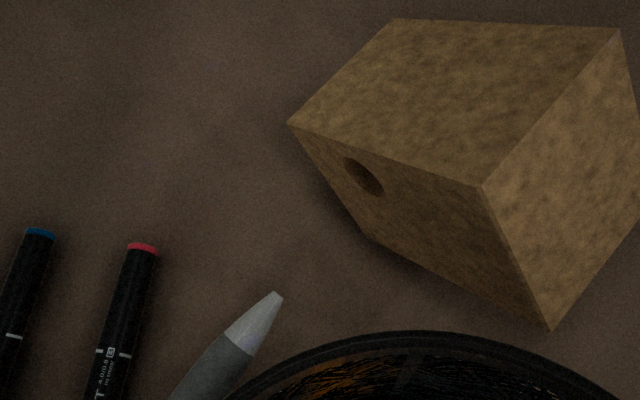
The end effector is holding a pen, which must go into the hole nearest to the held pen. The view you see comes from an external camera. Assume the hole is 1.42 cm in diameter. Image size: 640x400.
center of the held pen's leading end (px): (278,294)
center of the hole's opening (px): (363,177)
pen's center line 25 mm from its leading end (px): (213,375)
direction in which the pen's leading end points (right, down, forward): [0.62, -0.76, 0.16]
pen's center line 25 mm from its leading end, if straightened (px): (207,371)
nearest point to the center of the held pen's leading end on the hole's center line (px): (266,279)
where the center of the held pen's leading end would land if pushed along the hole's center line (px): (369,197)

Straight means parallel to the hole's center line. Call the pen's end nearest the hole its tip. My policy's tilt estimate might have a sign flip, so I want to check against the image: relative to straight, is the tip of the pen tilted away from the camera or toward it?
The tip is tilted toward the camera.

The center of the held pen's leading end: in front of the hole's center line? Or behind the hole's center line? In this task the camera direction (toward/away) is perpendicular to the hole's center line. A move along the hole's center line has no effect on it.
behind

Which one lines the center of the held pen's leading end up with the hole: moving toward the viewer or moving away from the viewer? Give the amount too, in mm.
toward, 8 mm

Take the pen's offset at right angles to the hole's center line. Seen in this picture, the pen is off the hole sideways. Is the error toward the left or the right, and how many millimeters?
Toward the right, 5 mm

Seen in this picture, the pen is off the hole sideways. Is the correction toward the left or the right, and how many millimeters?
Toward the left, 5 mm

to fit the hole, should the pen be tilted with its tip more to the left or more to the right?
right
